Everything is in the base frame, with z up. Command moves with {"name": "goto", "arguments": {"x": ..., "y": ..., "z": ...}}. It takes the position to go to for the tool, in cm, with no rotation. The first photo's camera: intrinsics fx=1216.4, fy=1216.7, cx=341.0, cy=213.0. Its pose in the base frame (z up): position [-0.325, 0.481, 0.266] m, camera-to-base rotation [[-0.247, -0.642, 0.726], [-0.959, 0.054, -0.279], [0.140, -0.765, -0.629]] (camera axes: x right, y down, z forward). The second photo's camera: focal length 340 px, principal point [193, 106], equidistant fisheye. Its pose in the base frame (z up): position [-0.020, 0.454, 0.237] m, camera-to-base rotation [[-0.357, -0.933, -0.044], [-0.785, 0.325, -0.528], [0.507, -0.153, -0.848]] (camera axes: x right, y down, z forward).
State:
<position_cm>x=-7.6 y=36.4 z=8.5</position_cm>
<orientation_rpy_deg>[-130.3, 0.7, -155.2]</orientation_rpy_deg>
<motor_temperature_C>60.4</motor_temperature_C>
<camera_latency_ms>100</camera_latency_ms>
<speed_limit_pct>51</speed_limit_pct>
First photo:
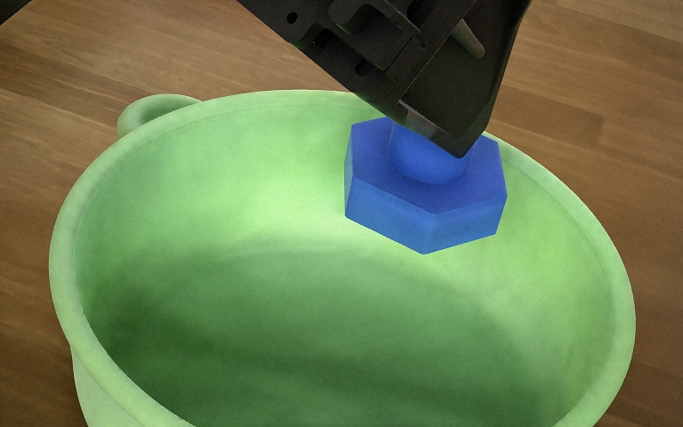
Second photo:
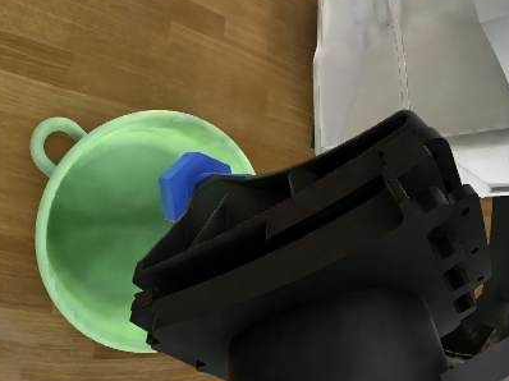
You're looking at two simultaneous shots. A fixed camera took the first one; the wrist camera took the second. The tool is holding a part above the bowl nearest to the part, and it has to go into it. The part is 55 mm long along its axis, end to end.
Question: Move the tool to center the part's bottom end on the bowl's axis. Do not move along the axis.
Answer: {"name": "goto", "arguments": {"x": -9.6, "y": 39.0, "z": 8.5}}
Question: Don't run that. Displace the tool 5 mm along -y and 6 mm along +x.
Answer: {"name": "goto", "arguments": {"x": -7.0, "y": 35.9, "z": 8.5}}
